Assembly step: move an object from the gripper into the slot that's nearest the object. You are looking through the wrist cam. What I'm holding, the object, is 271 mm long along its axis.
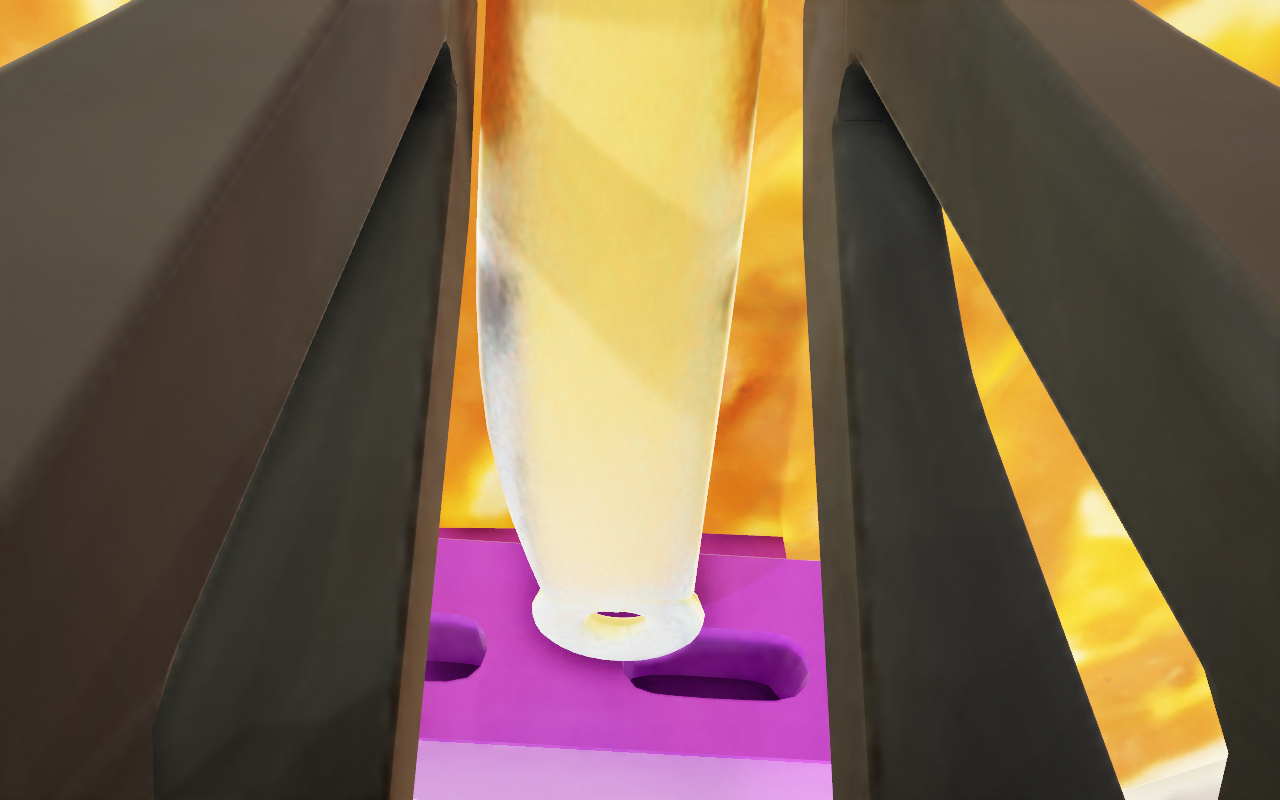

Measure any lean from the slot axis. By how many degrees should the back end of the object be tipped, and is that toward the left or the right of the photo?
2°, toward the right.
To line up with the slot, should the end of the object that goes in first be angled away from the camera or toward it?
away
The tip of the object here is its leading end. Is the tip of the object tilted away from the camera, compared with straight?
No
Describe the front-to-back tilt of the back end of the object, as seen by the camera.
Leaning away from the camera
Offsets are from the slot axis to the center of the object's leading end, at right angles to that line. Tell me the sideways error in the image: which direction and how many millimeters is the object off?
Left, 13.6 mm
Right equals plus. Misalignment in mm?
-13.6 mm
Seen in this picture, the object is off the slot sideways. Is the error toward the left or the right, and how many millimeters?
Toward the left, 13.6 mm
